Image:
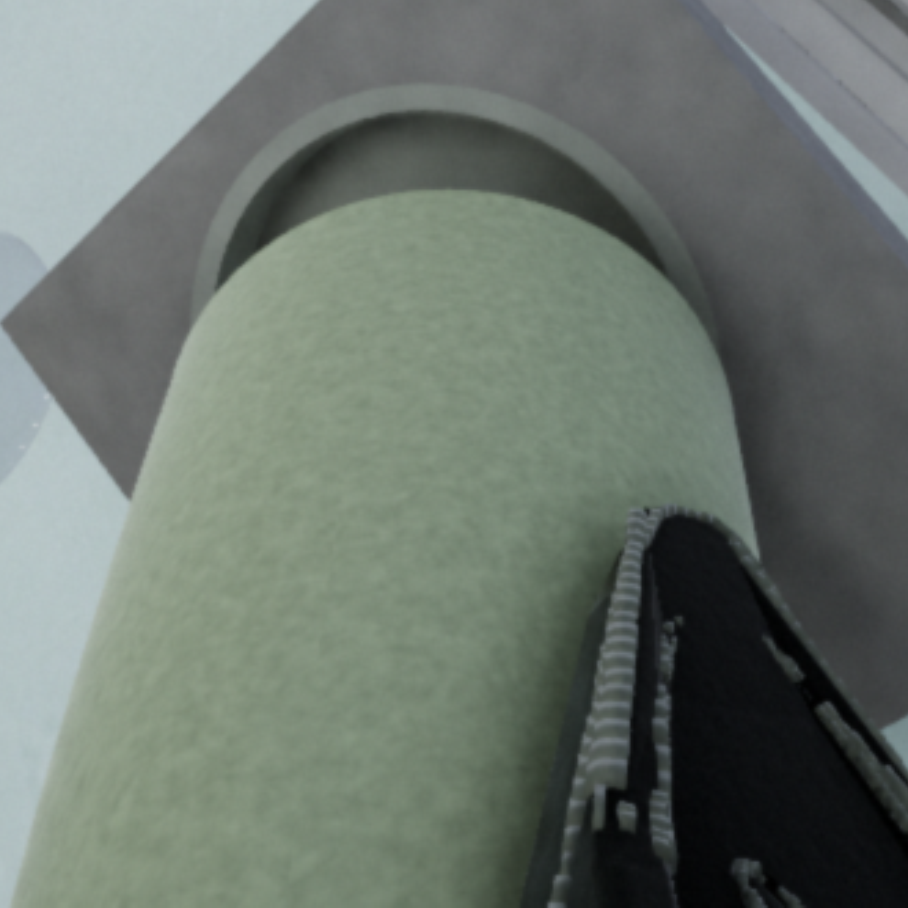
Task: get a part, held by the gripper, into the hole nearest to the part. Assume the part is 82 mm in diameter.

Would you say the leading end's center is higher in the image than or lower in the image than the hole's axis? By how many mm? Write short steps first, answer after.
Leading end at (450, 454), hole at (435, 366)
Gap along the axis ≈ 16.3 mm
Pushed straight in, it lands at (486, 412)
Its miss has a component of 38.8 px toward the bottom of the picture
Scale that way ≈ 6.02 px/mm
Offset = 38.8 / 6.02 = 6.4 mm
Final answer: lower, 6.4 mm
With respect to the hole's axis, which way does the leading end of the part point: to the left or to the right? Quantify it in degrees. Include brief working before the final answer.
Leading end at (450, 454)
50 mm back along its center line: (429, 740)
If it were straight, that would be at (274, 655)
The difference has a component of 143.4 px to the right
At about 9.19 px/mm, that's 143.4 / 9.19 = 15.6 mm
Its tail end leans asin(15.6 / 50) = 18° that way, so its leading end points to the left
Final answer: left, 18°
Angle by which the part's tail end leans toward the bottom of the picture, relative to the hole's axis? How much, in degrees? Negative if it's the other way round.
9
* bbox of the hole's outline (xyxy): [211, 110, 694, 612]
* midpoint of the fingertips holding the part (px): (320, 807)
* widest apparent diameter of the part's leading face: 567 px
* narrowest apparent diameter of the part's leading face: 494 px
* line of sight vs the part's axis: 34°
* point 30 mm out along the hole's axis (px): (352, 441)
